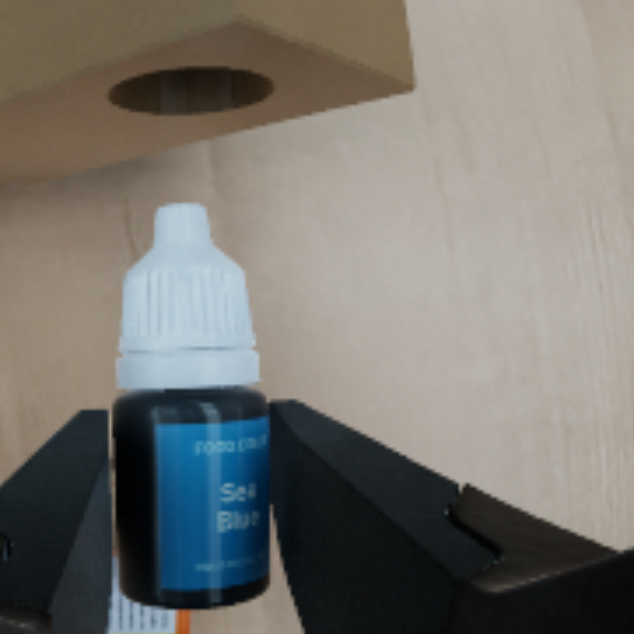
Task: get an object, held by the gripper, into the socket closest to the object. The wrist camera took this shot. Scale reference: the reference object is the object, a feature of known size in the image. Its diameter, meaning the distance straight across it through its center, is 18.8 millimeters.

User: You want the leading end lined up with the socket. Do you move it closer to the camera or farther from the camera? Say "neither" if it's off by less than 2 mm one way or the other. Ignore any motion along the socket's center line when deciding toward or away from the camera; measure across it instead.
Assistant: farther

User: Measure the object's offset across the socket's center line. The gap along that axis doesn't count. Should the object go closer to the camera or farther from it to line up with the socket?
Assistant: Farther

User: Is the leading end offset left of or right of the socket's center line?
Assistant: left

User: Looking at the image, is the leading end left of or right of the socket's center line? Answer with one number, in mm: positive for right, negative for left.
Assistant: -2.2
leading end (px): [180, 206]
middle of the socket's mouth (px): [191, 93]
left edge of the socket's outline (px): [106, 98]
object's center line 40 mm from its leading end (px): [193, 535]
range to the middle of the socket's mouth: 11.5 cm
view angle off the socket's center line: 74°
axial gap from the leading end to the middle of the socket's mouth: 15.2 mm
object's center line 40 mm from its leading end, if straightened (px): [193, 535]
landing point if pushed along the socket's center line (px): [173, 86]
